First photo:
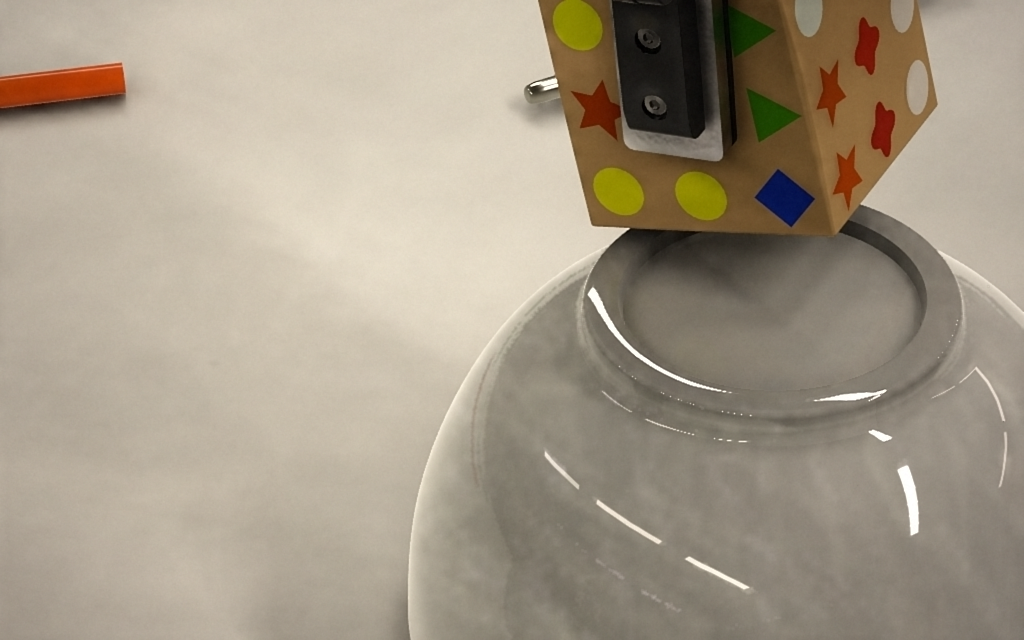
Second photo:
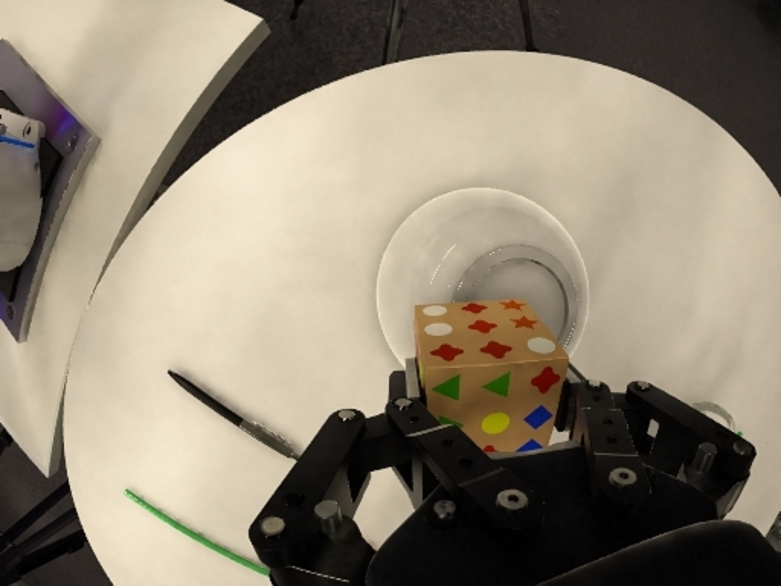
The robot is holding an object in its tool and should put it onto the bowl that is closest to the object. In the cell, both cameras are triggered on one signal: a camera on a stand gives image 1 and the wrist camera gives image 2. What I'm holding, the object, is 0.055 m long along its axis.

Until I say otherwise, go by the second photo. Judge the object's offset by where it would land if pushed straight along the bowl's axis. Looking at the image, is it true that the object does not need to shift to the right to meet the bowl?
No
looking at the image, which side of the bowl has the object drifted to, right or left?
left
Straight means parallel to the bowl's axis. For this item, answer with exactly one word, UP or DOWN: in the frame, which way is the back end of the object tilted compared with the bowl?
DOWN
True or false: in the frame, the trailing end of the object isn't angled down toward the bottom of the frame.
False
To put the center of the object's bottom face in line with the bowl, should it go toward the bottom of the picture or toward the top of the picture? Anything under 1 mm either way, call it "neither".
up
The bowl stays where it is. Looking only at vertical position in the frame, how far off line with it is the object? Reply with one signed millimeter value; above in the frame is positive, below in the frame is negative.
-15.8 mm
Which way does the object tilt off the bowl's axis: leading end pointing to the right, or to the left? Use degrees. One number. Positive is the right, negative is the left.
+1
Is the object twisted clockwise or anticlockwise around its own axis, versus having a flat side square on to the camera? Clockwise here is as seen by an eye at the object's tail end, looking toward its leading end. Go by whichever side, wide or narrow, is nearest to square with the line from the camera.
clockwise
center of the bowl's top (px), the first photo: (771, 308)
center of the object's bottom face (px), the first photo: (768, 168)
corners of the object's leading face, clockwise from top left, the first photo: (705, 103), (941, 105), (836, 240), (592, 232)
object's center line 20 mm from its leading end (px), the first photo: (747, 80)
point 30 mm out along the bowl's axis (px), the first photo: (773, 181)
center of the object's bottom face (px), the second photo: (468, 349)
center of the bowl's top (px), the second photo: (517, 314)
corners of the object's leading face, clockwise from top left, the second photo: (413, 304), (523, 297), (513, 387), (416, 396)
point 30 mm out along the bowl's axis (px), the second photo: (539, 326)
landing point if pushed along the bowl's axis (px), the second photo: (464, 344)
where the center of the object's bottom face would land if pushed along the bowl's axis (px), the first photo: (767, 211)
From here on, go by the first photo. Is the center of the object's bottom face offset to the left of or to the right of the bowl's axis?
left
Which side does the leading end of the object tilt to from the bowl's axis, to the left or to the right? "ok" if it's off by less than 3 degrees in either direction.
right
